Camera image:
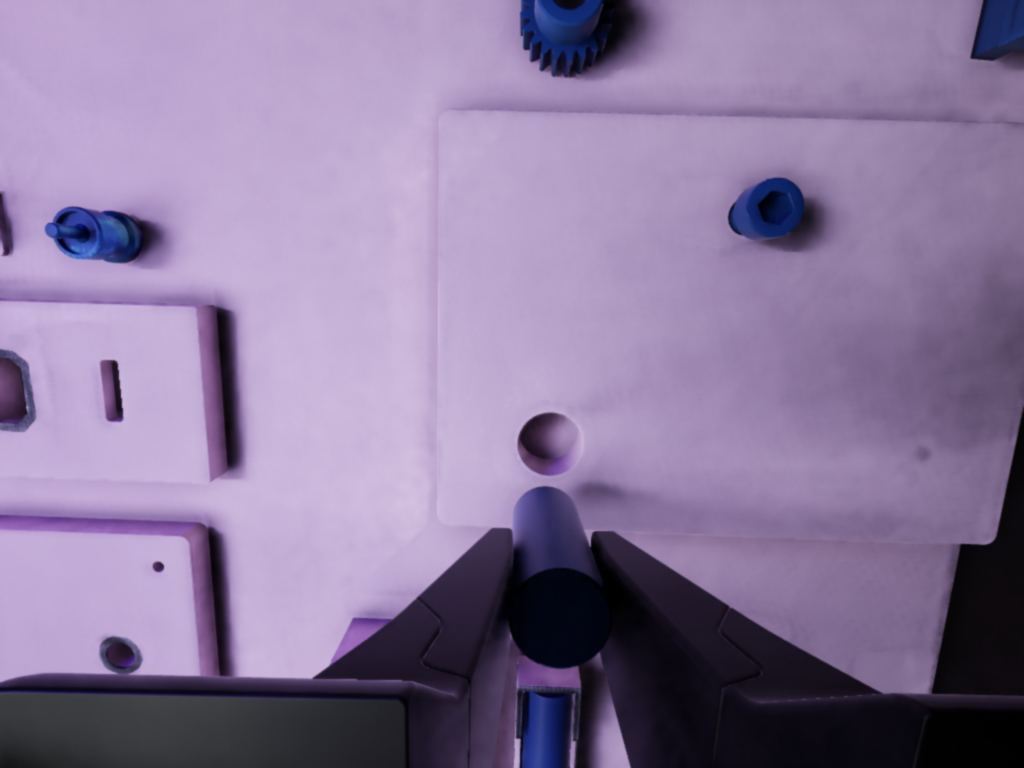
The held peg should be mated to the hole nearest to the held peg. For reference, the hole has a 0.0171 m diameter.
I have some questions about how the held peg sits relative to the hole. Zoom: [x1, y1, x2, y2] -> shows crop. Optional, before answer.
[350, 360, 710, 720]
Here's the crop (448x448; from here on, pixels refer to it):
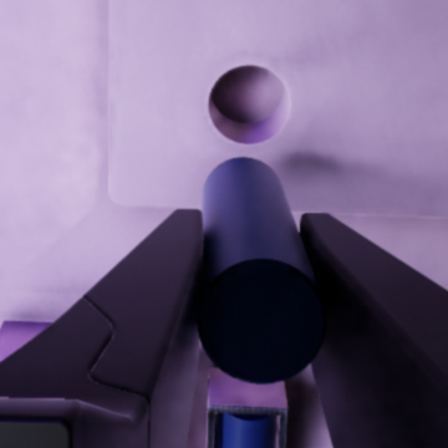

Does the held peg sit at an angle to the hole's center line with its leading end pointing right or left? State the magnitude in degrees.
1° left

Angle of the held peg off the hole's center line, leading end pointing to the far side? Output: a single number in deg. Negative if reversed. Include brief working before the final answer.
If it were straight, the held peg would be seen about 25° from end-on
It's seen about 18° from end-on
Its rear end leans 25 - 18 = 7° to the near side, so its leading end points to the far side
Answer: +7

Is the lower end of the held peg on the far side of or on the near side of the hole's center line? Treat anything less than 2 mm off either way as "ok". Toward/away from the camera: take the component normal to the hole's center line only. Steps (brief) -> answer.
Leading end at (242, 196), hole at (249, 105)
Gap along the axis ≈ 14.1 mm
Pushed straight in, it lands at (240, 168)
Its miss has a component of 61.8 px to the far side
Scale that way ≈ 4.46 px/mm
Offset = 61.8 / 4.46 = 13.9 mm
Answer: Far side

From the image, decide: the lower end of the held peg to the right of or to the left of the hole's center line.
Left
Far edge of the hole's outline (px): (254, 143)
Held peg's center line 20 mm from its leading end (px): (248, 234)
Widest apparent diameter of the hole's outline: 81 px
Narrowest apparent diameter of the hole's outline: 77 px
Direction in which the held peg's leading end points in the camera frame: [0.01, -0.07, 1.00]
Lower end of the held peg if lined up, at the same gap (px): (253, 126)
